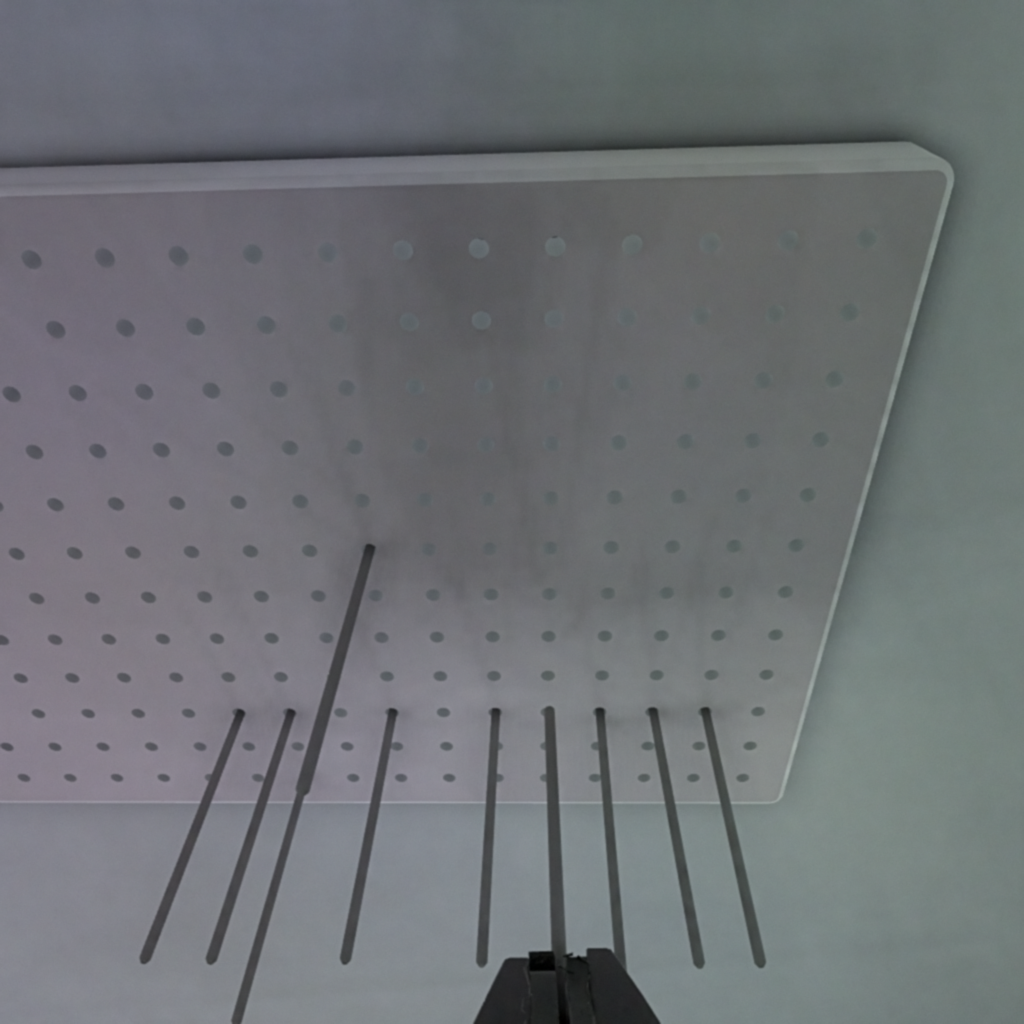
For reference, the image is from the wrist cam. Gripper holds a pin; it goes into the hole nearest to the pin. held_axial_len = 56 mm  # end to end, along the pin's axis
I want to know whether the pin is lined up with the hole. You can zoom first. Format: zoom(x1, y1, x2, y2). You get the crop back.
zoom(370, 570, 720, 920)
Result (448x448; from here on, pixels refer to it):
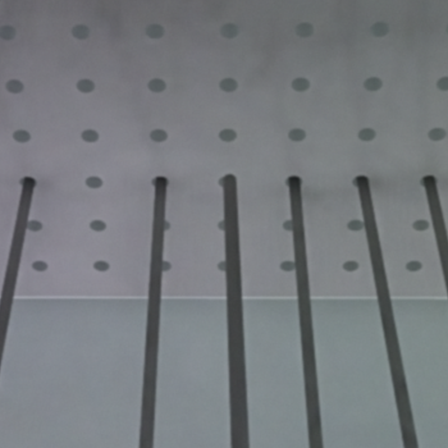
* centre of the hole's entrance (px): (228, 85)
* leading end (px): (229, 176)
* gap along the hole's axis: 16.2 mm
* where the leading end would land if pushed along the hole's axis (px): (228, 87)
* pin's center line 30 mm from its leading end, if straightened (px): (233, 401)

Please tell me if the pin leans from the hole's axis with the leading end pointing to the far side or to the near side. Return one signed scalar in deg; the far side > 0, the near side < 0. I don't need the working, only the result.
11

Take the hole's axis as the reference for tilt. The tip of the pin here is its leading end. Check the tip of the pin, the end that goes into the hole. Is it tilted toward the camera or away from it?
Away from it

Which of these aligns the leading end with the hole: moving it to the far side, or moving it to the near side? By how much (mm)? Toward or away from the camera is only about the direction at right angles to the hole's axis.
near side, 0.4 mm
